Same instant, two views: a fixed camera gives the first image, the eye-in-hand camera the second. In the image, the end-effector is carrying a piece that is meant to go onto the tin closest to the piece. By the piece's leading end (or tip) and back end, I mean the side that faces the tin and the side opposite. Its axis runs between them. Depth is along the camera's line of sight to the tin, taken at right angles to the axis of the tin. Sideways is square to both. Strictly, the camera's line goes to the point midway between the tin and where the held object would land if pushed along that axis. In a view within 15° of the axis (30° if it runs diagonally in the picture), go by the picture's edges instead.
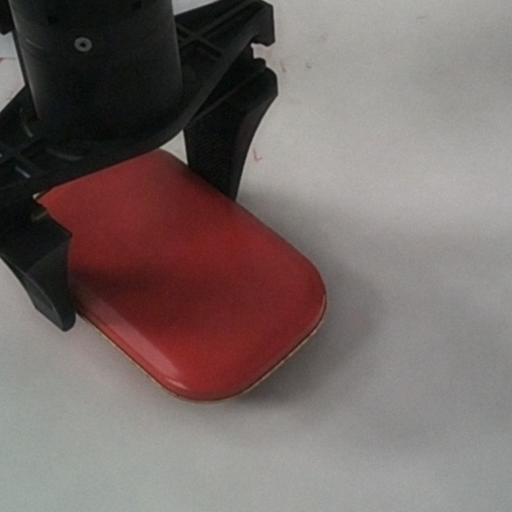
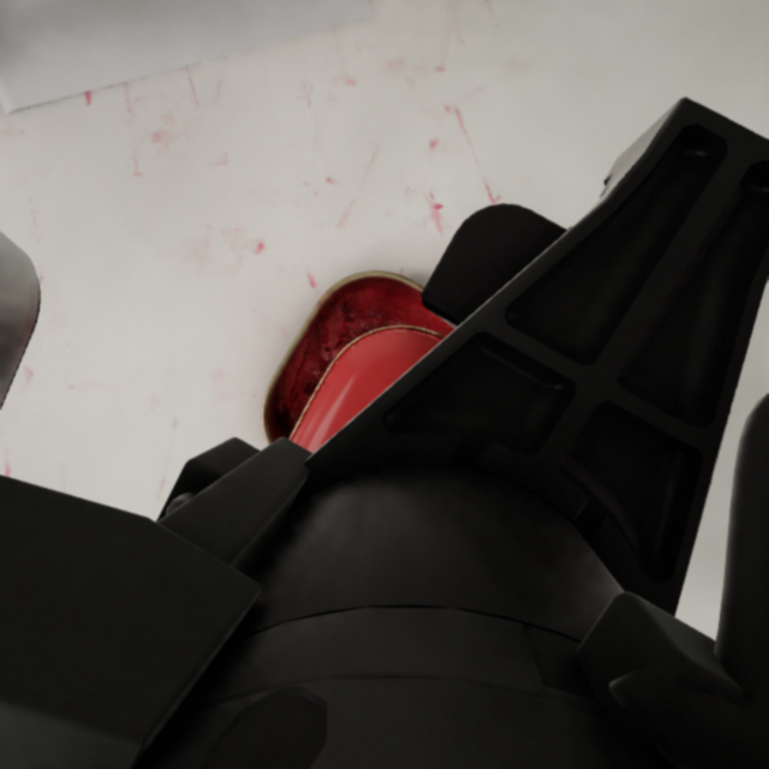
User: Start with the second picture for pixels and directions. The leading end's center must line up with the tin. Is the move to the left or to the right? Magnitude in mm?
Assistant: Left, 0.6 mm

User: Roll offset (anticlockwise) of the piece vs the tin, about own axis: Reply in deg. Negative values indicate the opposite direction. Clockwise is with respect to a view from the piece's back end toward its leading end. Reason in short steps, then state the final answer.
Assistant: Across its leading end, its midline runs from (417, 603) to (550, 396)
Matched to the tin, that would run from (413, 601) to (554, 398)
So it's rolled about 2° anticlockwise
Answer: +2

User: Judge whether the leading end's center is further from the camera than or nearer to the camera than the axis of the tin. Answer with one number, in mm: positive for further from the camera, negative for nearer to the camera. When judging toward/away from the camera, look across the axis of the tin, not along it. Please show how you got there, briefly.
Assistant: The second picture: leading end at (480, 504), tin at (450, 441)
The first picture: leading end at (170, 268), tin at (164, 242)
Let g be the gap along the axis, d the offset away from the second picture's camera, and s the offset to the right in the second picture
s ≈ 0.6 mm
In the second picture it looks 23.4 mm out along the axis: 0.24 g + 0.97 d - 0.01 s = 23.4
In the first picture it looks -11.5 mm out along the axis: 0.68 g - 0.73 d + 0.03 s = -11.5
Solving: g = 7.1 mm, d = 22.4 mm
Answer: +22.4

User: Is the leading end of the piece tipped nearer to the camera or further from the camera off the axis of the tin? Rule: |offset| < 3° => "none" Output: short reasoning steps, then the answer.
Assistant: If it were straight, the piece would be seen about 22° from end-on
It's seen about 27° from end-on
Its back end leans 27 - 22 = 5° further from the camera, so its leading end points nearer to the camera
Answer: Nearer

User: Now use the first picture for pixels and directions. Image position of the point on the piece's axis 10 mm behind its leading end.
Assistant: (169, 254)

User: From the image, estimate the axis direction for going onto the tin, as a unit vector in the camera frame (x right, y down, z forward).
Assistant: [-0.01, 0.72, 0.69]

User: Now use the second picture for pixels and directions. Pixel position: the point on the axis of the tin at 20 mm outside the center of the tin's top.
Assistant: (456, 455)

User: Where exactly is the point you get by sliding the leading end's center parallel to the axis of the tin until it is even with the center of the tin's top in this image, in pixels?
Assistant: (477, 497)

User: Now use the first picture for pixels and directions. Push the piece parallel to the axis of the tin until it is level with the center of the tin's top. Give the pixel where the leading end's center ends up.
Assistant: (171, 279)
